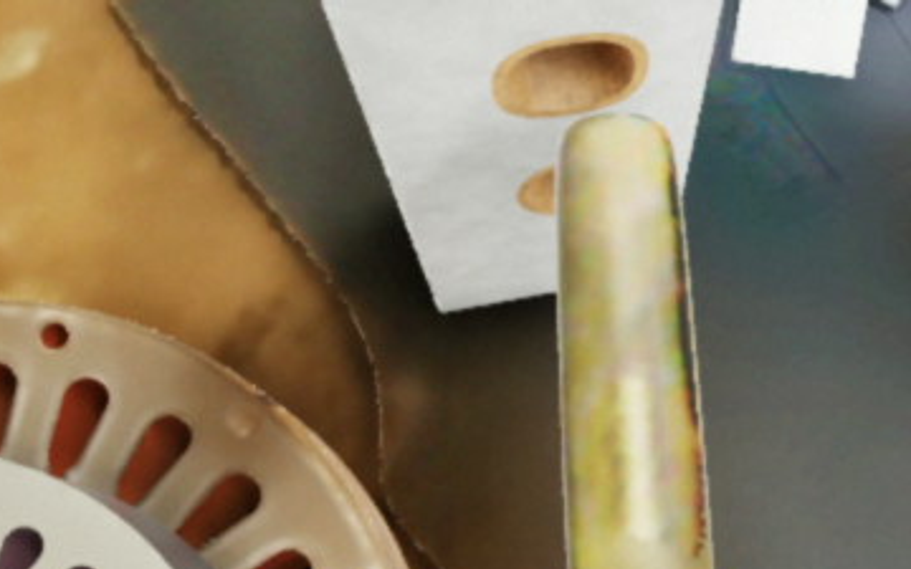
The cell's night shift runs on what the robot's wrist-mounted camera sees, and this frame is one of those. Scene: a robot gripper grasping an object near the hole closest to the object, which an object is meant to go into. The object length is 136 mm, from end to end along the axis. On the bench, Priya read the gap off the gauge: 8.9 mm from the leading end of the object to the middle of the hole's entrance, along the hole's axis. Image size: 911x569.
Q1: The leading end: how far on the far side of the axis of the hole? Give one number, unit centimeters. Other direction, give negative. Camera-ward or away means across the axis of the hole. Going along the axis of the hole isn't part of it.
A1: -0.4
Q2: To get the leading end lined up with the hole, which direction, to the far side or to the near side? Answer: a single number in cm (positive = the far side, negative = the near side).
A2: 0.4
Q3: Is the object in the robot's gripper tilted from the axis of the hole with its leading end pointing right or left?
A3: Right
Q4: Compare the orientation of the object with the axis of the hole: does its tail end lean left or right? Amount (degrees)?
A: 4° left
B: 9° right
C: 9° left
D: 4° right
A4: C
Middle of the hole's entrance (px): [570, 77]
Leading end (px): [613, 129]
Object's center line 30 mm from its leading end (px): [630, 420]
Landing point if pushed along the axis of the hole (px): [595, 49]
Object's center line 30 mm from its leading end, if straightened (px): [680, 413]
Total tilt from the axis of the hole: 9°
